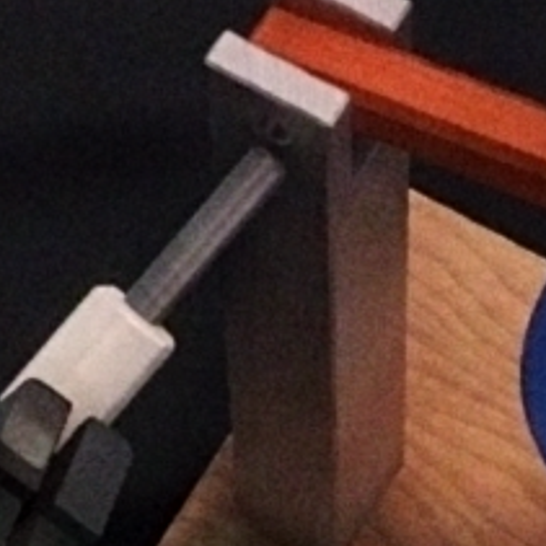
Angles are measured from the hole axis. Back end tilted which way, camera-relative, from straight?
Away from the camera.

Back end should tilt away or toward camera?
toward

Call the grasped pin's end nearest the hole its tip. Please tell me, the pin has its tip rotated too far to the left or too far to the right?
Too far to the right.

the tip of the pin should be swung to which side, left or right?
left

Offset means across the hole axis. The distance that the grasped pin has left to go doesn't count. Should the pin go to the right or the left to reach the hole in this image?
The left
